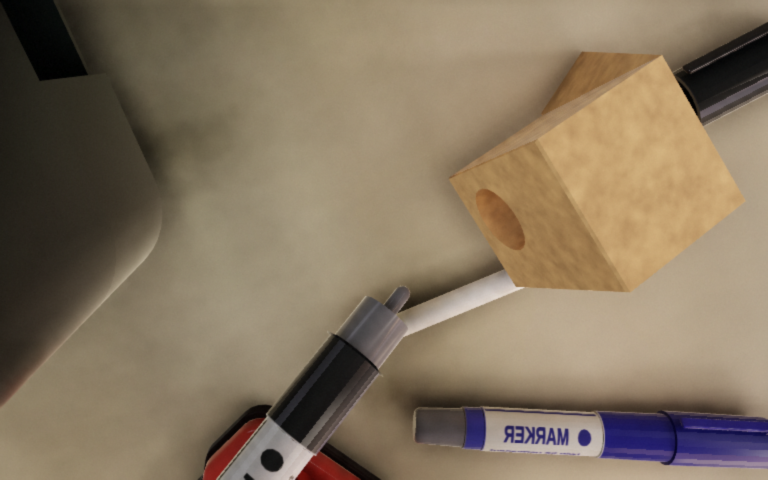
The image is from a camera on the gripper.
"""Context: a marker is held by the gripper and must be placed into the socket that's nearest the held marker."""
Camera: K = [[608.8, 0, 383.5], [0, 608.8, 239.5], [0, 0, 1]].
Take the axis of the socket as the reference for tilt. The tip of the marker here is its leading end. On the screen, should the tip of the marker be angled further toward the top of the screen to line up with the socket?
No

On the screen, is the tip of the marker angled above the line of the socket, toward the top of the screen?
Yes

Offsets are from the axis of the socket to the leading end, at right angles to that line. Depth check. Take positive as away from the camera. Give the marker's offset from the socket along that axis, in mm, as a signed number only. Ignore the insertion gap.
+7

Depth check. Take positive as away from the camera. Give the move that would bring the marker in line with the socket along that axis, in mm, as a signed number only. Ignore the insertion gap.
-7

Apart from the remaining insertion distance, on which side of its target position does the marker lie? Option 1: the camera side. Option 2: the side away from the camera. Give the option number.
2

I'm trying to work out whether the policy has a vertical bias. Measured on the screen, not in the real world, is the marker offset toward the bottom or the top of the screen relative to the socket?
Bottom

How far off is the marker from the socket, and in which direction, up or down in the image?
1 mm down
